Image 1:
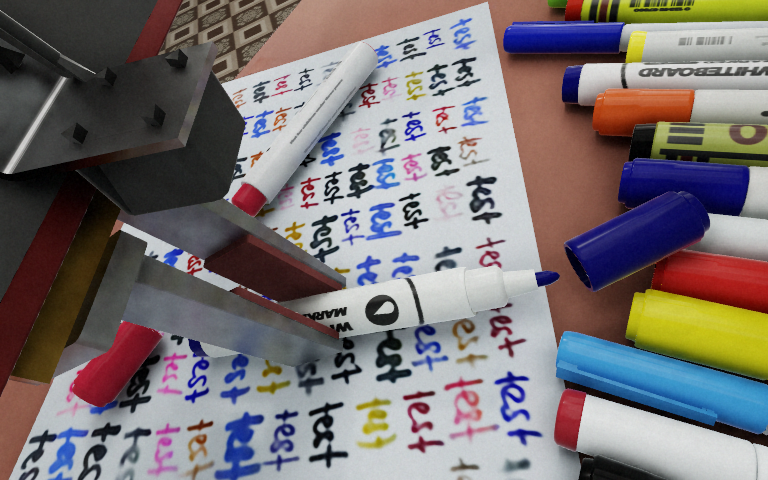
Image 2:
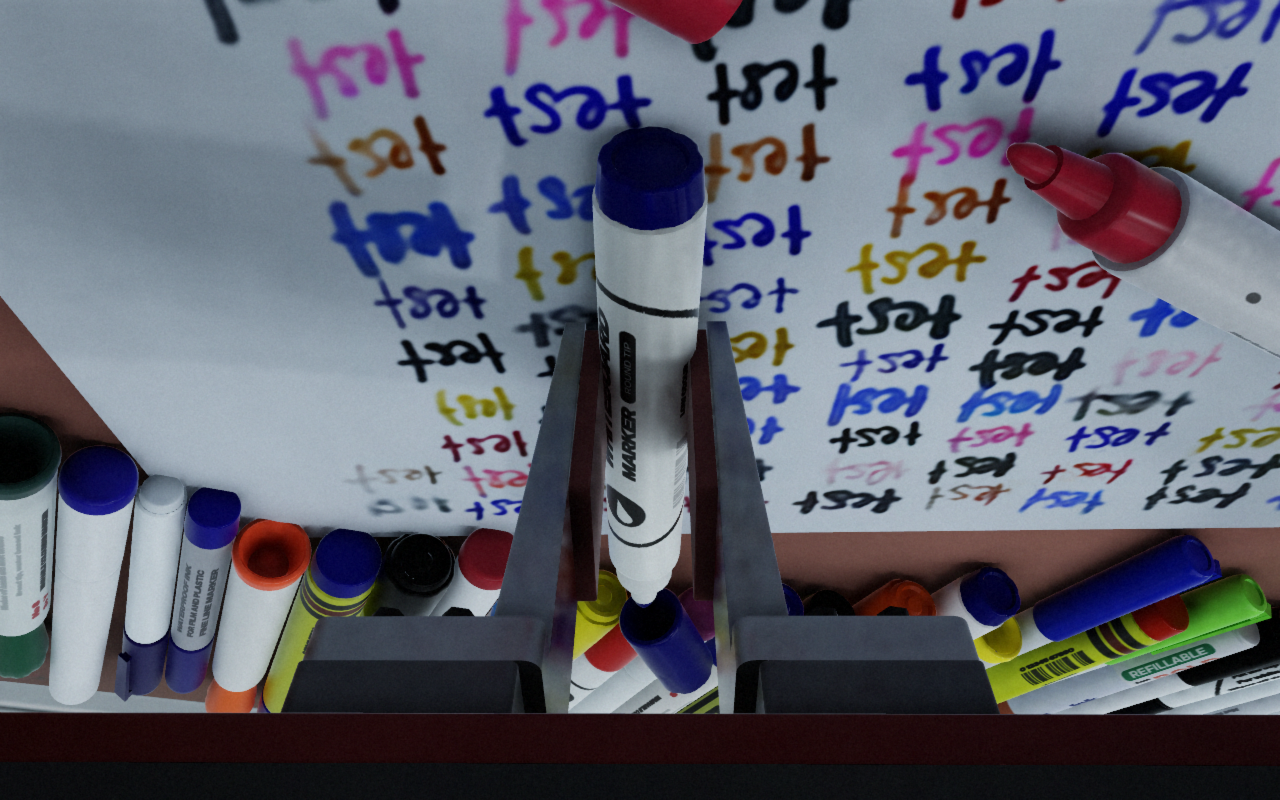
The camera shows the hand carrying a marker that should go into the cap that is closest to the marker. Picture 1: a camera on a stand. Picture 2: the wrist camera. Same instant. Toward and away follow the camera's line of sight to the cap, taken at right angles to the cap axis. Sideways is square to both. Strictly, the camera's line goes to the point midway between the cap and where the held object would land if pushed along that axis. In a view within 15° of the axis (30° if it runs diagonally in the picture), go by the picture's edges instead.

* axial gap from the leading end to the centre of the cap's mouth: 5 mm
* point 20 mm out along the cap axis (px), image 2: (623, 577)
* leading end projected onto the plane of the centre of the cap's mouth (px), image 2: (650, 614)
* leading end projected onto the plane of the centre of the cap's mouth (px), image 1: (577, 267)
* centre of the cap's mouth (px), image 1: (577, 267)
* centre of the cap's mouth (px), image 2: (649, 615)

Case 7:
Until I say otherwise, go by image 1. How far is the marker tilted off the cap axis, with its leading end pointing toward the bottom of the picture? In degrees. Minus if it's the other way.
16.5

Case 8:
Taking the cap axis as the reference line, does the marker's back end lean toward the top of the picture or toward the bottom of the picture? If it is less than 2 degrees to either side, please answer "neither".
up
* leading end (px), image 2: (643, 605)
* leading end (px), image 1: (560, 275)
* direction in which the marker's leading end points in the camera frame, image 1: [0.92, -0.21, -0.34]

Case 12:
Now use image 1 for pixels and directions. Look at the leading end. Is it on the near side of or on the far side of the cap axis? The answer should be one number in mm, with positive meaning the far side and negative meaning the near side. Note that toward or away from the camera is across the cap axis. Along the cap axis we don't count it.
0

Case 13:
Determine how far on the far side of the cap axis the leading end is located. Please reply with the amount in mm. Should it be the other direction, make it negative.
0
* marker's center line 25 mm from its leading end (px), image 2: (644, 554)
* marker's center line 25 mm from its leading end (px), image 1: (476, 290)
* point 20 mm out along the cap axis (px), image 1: (514, 298)

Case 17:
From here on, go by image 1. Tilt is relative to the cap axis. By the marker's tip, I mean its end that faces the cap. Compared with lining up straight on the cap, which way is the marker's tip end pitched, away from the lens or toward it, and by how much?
Toward the lens, 7.8°
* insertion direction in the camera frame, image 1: [0.87, -0.46, -0.16]
